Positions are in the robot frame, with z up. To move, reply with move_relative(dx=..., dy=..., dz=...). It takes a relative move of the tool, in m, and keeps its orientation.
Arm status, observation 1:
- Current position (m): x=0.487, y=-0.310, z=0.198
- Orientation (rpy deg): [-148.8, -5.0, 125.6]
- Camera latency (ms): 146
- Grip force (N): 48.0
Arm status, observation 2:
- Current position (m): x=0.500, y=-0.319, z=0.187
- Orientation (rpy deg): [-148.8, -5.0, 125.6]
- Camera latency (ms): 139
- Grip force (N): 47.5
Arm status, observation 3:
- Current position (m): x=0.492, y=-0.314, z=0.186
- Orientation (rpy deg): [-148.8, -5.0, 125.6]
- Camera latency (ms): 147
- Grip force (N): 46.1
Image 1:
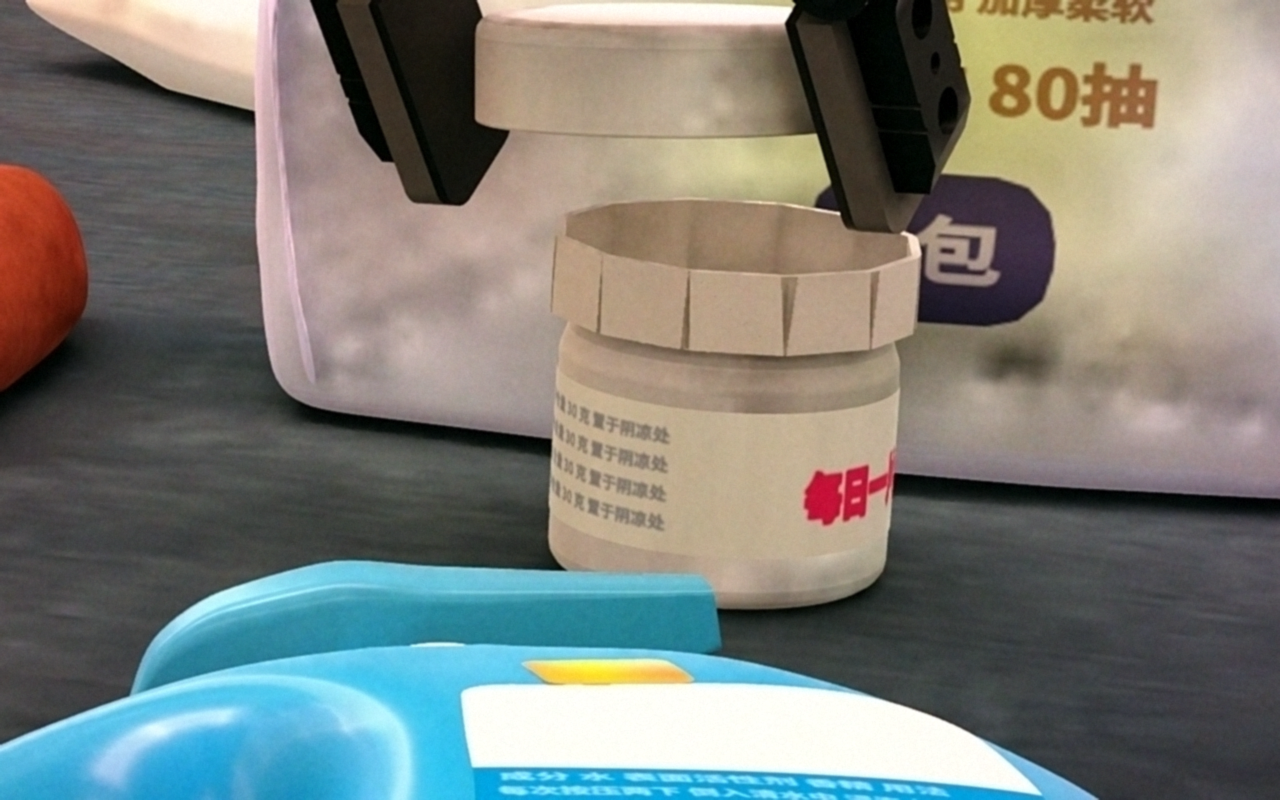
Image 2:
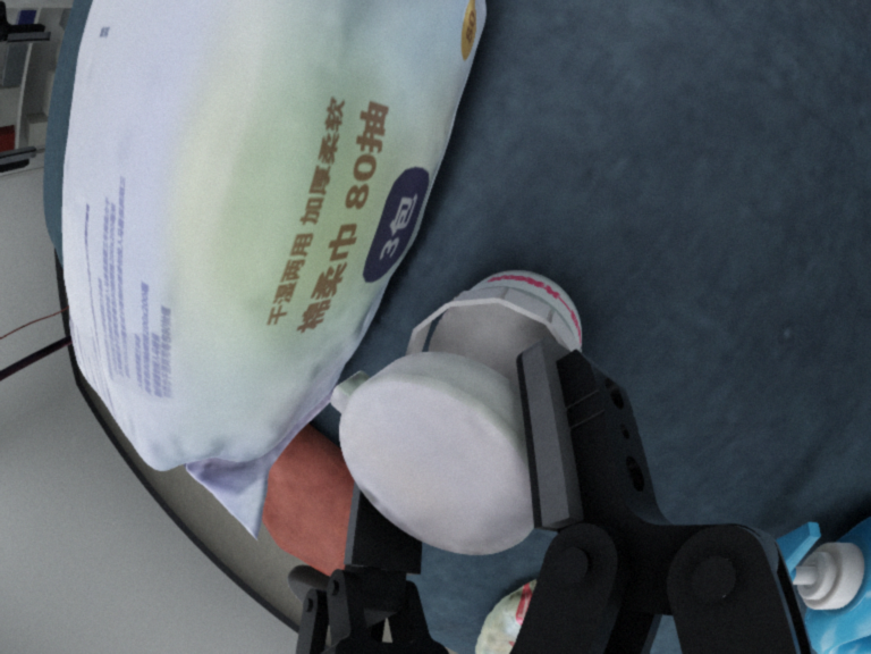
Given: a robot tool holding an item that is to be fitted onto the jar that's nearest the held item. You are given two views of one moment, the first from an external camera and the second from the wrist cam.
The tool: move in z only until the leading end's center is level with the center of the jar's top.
move_relative(dx=0.000, dy=0.000, dz=-0.015)
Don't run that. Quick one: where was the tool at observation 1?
x=0.487, y=-0.310, z=0.198
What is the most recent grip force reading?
46.1 N
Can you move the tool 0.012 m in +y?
move_relative(dx=0.000, dy=0.012, dz=0.000)
